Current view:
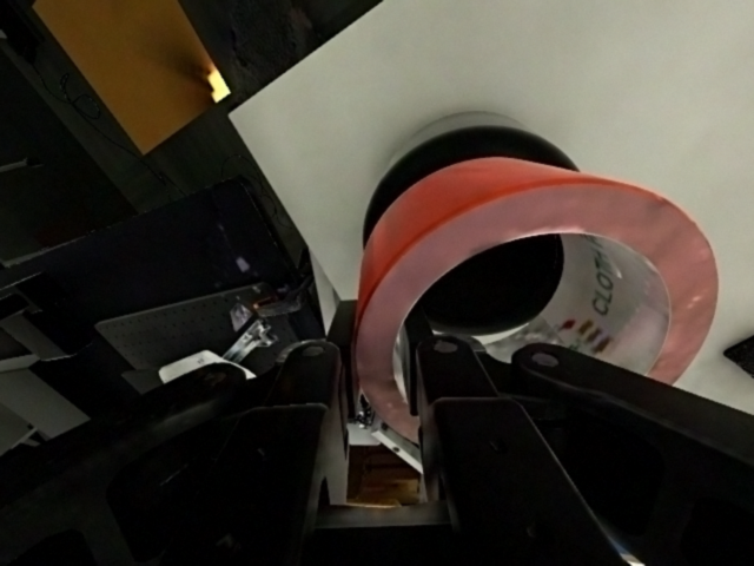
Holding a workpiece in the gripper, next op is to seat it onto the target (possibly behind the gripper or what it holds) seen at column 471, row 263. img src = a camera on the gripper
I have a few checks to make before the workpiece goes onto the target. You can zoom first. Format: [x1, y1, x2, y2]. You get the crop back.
[350, 80, 710, 440]
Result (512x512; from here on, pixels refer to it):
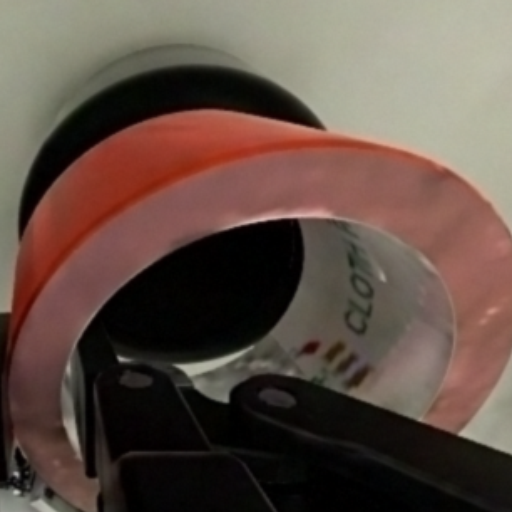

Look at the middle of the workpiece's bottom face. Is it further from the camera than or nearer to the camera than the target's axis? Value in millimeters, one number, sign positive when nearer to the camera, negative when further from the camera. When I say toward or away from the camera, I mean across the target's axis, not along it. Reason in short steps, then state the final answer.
Leading end at [176, 284], target at [172, 260]
Gap along the axis ≈ 19.8 mm
Pushed straight on, it lands at [171, 255]
Its miss has a component of 5.0 px nearer to the camera
Scale that way ≈ 2.54 px/mm
Offset = 5.0 / 2.54 = 2.0 mm
=> +2.0

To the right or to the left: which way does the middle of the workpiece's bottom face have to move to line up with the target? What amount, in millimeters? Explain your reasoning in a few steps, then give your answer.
Leading end at [176, 284], target at [172, 260]
Gap along the axis ≈ 19.8 mm
Pushed straight on, it lands at [171, 255]
Its miss has a component of 0.6 px to the left
Scale that way ≈ 3.02 px/mm
Offset = 0.6 / 3.02 = 0.2 mm
=> right, 0.2 mm

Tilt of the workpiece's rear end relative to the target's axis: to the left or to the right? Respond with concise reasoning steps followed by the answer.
Leading end at [176, 284]
30 mm back along its center line: [213, 343]
If it were straight, that would be at [186, 347]
The difference has a component of 27.6 px to the right
At about 4.33 px/mm, that's 27.6 / 4.33 = 6.4 mm
Its rear end leans asin(6.4 / 30) = 12° that way, so its leading end points to the left
=> right
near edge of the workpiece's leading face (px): [149, 118]
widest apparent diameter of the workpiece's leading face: 342 px
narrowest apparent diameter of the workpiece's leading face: 279 px
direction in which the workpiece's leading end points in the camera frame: [-0.01, -0.48, 0.88]
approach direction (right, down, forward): [0.20, -0.52, 0.83]
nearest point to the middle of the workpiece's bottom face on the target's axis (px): [177, 289]
